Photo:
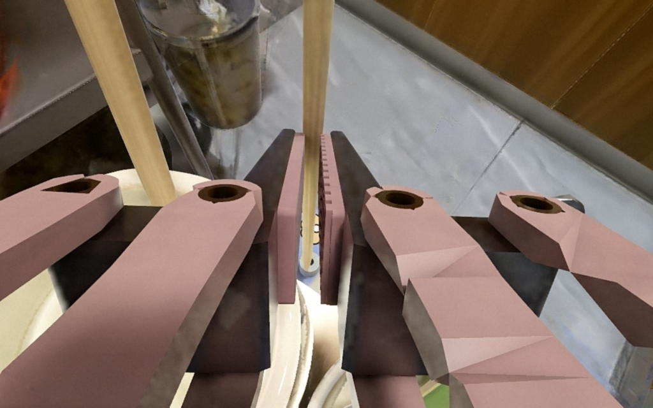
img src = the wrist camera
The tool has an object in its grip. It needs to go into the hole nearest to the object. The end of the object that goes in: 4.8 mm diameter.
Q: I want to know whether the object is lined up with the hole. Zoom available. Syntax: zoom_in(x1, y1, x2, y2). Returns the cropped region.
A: zoom_in(250, 230, 350, 330)
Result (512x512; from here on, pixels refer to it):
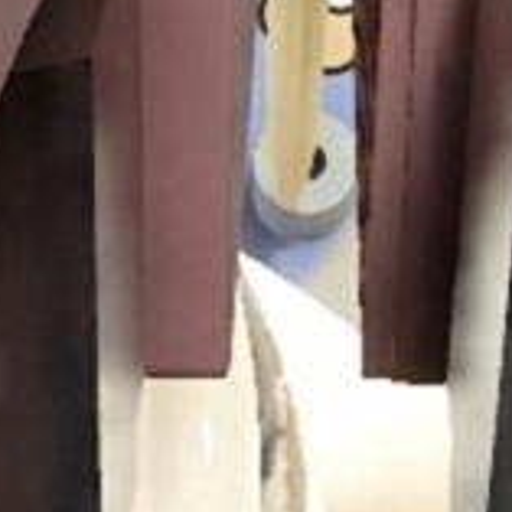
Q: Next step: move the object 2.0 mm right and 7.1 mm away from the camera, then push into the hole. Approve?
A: No. Tilt the object's top 2.3 degrees towards the camera, pivoting on its leading end. Then make that move, and slide it straight in.
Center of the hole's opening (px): [306, 161]
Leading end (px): [289, 199]
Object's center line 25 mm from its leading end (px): [291, 136]
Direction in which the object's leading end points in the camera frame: [-0.07, 0.47, 0.88]
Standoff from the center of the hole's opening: 6.4 mm
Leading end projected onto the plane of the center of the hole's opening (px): [288, 211]
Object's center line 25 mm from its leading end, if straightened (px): [292, 144]
